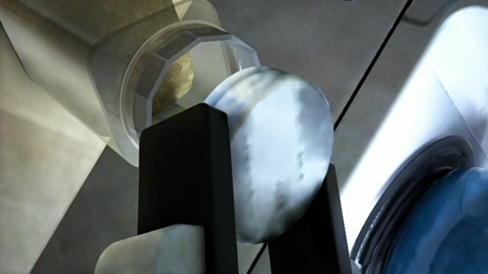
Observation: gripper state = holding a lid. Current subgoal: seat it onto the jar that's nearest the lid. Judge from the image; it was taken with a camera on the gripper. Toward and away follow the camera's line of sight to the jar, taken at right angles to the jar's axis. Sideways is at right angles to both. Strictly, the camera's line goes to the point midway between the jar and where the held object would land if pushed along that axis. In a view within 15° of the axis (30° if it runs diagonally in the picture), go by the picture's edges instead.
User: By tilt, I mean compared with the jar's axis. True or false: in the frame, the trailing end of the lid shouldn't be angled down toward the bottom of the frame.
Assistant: False

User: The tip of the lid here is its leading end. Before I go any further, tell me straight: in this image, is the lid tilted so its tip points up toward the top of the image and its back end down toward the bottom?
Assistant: No

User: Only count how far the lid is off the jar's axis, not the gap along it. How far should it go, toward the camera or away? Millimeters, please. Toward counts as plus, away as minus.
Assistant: +9.4 mm

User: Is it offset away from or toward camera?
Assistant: Away

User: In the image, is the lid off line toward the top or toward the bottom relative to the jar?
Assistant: Toward the bottom
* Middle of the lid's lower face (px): (248,150)
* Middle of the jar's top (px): (210,107)
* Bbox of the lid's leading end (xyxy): [180, 65, 304, 229]
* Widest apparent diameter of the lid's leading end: 172 px
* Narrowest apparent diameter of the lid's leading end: 113 px
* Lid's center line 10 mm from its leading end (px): (277,163)
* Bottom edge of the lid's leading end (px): (210,228)
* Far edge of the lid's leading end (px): (292,174)
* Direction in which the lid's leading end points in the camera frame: [-0.68, -0.29, 0.67]
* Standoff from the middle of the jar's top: 10.8 mm
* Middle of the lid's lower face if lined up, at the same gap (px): (236,121)
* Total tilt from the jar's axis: 5°
